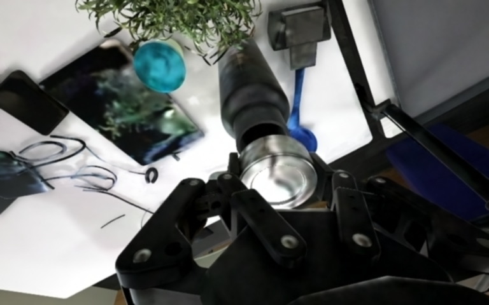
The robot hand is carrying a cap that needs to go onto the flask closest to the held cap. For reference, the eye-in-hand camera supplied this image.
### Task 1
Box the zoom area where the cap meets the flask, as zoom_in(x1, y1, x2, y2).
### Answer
zoom_in(200, 90, 330, 220)
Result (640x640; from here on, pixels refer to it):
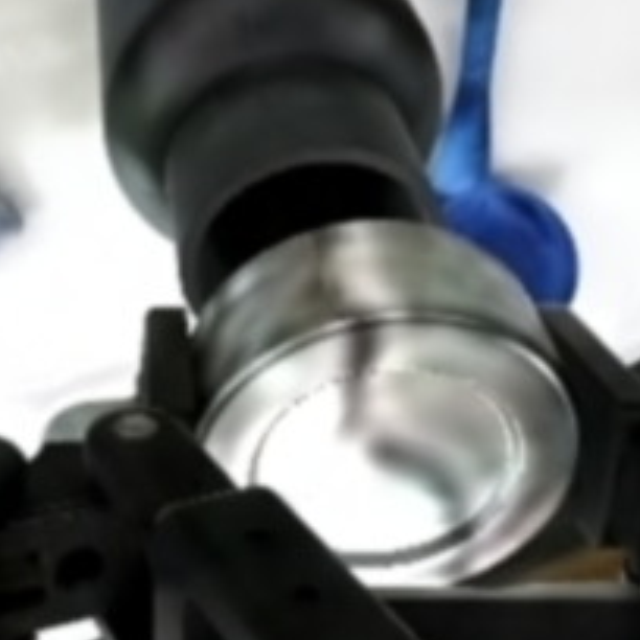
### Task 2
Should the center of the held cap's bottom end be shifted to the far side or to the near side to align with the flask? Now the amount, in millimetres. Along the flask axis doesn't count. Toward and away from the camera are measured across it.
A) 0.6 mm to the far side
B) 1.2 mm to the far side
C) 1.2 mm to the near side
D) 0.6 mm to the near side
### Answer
C
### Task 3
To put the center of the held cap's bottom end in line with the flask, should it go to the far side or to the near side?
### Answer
near side
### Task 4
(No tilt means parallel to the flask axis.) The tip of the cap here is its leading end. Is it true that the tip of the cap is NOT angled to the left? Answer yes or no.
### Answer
yes
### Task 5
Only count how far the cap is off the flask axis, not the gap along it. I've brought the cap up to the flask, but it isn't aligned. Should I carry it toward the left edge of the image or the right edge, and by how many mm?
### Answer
The left edge, 2.1 mm
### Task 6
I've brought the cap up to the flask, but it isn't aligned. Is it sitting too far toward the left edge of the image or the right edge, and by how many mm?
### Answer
The right edge, 2.1 mm
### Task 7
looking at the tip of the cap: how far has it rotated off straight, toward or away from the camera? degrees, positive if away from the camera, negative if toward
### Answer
+7°
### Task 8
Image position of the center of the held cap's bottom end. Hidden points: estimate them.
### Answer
(359, 370)
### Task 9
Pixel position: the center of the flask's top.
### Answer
(314, 263)
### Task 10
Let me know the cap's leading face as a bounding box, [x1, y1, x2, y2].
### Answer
[182, 217, 536, 496]
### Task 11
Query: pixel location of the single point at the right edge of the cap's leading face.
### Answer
(536, 324)
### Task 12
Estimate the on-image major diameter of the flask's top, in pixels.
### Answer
275 px
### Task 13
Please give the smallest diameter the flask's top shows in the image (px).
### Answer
207 px
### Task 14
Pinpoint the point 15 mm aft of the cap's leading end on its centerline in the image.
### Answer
(375, 435)
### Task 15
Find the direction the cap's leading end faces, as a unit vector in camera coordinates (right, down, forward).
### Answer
[-0.05, -0.58, 0.81]
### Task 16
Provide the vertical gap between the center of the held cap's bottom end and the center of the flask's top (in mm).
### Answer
26.8 mm
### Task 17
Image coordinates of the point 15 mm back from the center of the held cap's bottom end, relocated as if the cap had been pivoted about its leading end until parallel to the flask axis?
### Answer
(381, 442)
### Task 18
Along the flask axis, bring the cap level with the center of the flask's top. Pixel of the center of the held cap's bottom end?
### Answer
(326, 264)
